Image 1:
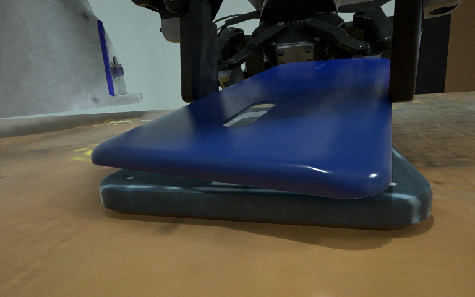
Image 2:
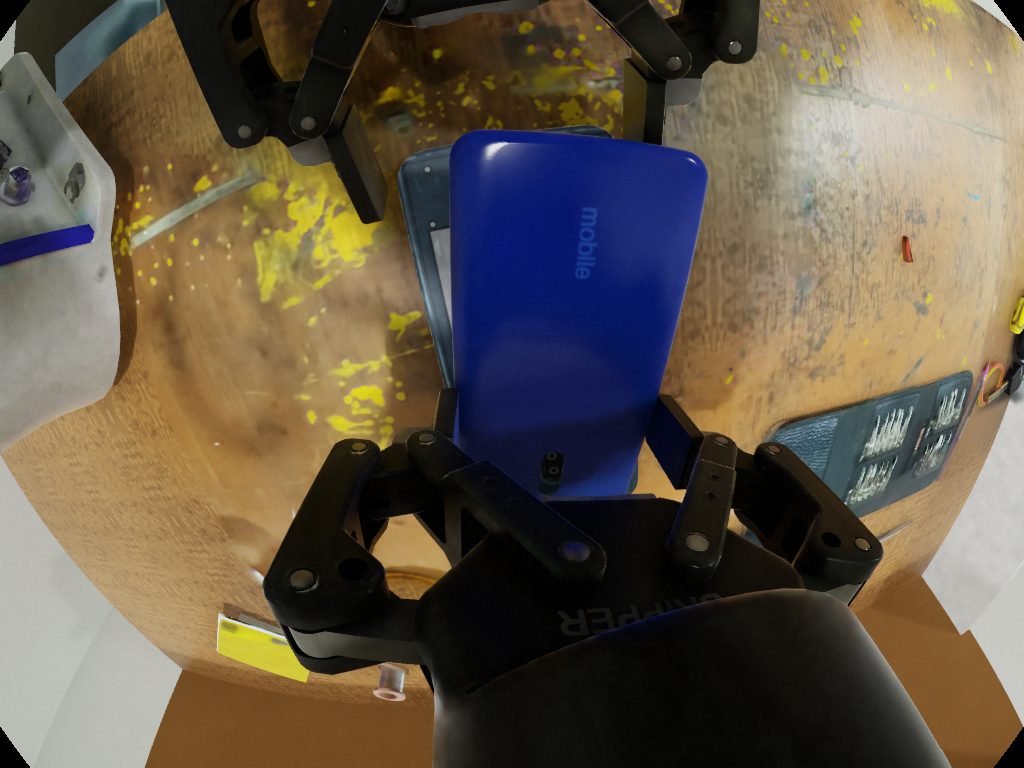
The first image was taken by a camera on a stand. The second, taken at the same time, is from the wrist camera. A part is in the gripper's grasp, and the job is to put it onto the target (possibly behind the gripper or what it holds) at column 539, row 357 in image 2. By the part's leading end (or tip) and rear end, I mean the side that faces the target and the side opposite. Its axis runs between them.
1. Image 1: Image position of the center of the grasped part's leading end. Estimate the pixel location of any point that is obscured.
(294, 93)
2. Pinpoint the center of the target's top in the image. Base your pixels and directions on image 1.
(281, 123)
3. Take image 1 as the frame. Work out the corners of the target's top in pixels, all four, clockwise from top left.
(76, 187), (245, 107), (351, 102), (456, 201)
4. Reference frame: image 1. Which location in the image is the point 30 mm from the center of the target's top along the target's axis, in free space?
(278, 60)
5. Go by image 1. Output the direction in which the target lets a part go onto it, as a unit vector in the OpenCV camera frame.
[0.08, 0.97, 0.24]
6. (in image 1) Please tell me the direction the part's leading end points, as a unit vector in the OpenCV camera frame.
[0.12, 0.92, 0.37]
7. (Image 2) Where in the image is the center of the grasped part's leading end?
(562, 376)
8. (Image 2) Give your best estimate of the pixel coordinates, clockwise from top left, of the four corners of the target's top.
(389, 157), (617, 121), (638, 498), (482, 521)
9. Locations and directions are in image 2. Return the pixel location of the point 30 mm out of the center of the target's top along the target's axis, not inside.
(546, 394)
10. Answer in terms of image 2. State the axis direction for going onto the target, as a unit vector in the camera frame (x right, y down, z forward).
[-0.02, -0.46, 0.89]
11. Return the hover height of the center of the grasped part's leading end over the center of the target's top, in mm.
14.5 mm
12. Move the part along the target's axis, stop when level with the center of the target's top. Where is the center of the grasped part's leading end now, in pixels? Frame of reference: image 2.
(557, 359)
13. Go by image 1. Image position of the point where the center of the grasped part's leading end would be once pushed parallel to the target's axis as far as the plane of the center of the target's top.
(295, 124)
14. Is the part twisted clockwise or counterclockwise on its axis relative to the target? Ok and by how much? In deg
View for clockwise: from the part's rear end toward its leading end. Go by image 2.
Clockwise, 11 degrees
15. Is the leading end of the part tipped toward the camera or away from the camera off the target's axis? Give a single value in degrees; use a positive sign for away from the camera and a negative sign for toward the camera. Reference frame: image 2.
-8
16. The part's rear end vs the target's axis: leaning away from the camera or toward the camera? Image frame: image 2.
Away
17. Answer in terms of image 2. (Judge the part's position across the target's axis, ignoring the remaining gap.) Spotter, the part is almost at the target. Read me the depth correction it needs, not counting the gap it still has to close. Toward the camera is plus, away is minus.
+3.0 mm
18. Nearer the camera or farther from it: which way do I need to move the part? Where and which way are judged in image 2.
Nearer the camera.
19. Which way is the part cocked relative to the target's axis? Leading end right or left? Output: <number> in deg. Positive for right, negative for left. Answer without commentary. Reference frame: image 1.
1
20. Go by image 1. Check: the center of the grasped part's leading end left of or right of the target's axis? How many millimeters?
Right, 6.8 mm
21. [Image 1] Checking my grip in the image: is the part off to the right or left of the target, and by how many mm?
Right, 6.8 mm
